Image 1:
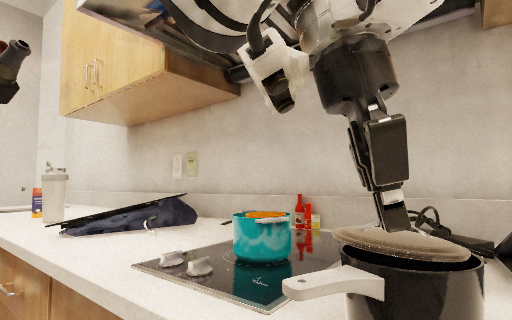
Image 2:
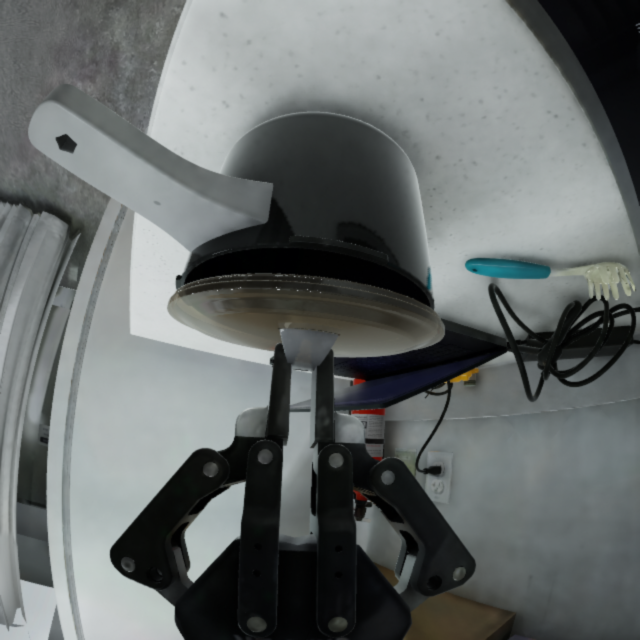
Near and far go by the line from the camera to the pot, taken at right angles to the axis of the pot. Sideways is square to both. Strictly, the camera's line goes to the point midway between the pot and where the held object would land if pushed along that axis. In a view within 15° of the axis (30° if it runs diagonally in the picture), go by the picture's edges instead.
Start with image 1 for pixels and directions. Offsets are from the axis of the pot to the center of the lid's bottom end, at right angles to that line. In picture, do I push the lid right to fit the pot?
Yes

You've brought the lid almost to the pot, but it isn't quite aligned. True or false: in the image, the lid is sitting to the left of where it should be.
True

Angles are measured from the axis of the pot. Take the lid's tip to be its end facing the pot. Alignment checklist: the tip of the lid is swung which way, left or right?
left
